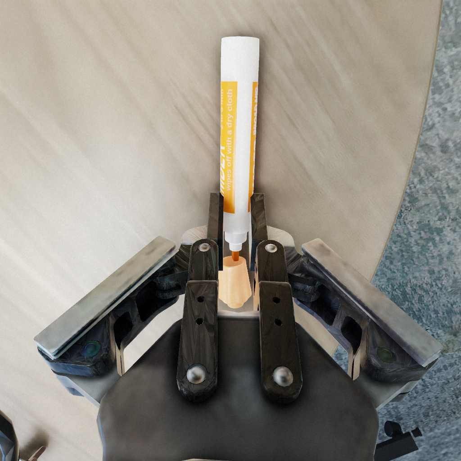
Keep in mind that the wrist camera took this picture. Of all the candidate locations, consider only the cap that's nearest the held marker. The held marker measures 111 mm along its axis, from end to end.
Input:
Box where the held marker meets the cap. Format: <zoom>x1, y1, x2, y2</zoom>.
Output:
<zoom>190, 200, 290, 300</zoom>
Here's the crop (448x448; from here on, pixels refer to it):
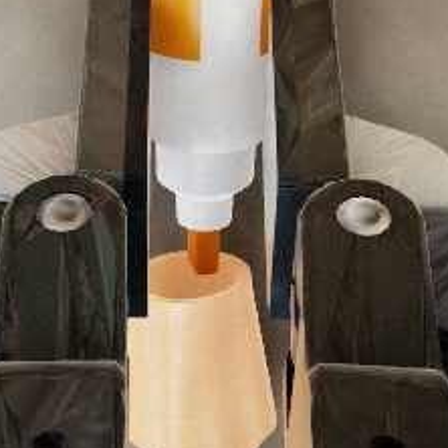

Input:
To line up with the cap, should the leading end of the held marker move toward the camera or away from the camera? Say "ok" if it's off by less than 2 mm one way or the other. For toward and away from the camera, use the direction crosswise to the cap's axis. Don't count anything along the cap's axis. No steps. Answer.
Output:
ok

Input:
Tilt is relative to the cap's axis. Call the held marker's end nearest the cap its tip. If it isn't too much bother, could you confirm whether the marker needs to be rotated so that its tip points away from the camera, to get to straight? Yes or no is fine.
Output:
No

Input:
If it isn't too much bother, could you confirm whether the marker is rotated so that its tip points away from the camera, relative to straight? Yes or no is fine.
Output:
Yes

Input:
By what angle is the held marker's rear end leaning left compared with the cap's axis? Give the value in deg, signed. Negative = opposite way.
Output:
-5

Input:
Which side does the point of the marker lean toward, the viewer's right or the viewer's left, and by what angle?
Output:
The viewer's left, 5°
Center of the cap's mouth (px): (189, 275)
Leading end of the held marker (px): (203, 268)
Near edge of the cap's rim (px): (190, 297)
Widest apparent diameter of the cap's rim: 100 px
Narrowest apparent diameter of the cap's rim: 42 px
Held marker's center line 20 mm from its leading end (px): (206, 123)
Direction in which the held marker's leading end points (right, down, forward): [-0.01, 0.92, 0.39]
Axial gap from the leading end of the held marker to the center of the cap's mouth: 0.6 mm
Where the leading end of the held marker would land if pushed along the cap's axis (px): (203, 272)
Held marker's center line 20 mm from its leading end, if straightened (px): (191, 121)
